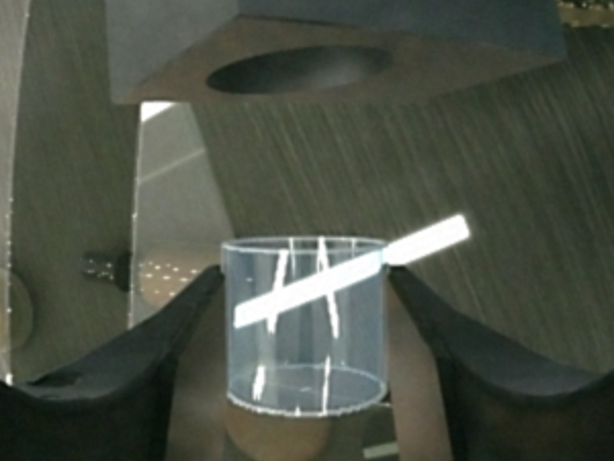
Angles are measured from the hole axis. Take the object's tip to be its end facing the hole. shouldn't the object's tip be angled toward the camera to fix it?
no

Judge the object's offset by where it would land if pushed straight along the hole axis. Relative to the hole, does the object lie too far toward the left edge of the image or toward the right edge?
It lies too far toward the left edge.

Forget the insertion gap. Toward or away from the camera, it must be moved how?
Toward the camera

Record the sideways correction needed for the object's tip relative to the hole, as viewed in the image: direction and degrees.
Left, 6.7°

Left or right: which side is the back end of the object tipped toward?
Left
